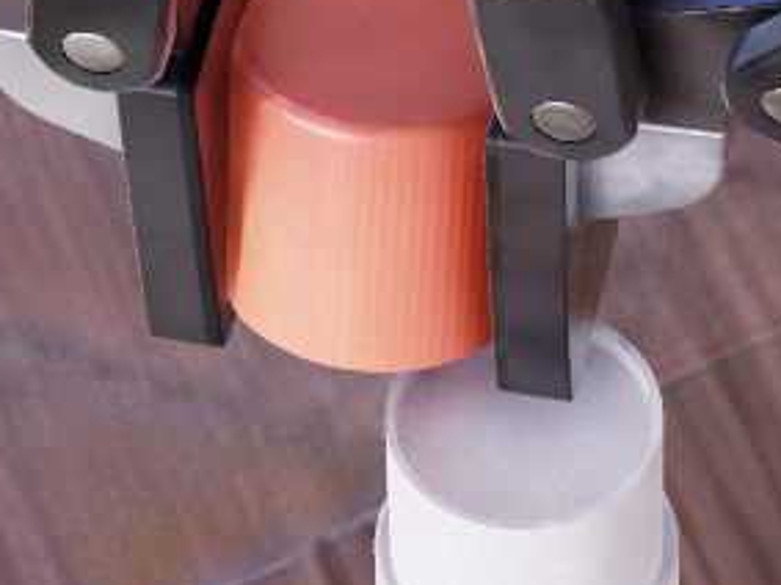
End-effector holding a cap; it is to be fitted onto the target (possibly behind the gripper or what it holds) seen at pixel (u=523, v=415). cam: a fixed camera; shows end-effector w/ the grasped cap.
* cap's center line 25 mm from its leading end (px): [387, 41]
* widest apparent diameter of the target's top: 278 px
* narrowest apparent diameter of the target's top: 224 px
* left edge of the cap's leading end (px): [220, 272]
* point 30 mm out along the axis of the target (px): [519, 202]
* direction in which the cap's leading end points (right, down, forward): [-0.02, 0.75, 0.66]
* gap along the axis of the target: 3.8 mm
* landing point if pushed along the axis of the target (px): [377, 301]
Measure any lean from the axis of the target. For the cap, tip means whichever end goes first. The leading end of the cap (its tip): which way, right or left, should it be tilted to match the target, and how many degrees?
Right, 4.2°
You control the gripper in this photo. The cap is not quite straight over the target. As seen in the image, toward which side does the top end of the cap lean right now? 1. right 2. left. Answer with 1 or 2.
1
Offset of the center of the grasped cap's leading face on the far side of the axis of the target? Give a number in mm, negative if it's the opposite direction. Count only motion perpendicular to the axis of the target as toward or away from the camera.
+12.8
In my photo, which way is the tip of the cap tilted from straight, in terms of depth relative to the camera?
Toward the camera
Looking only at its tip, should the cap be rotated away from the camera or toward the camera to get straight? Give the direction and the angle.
Away from the camera, 14.6°
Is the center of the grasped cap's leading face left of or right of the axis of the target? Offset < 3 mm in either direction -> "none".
left
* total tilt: 15.2°
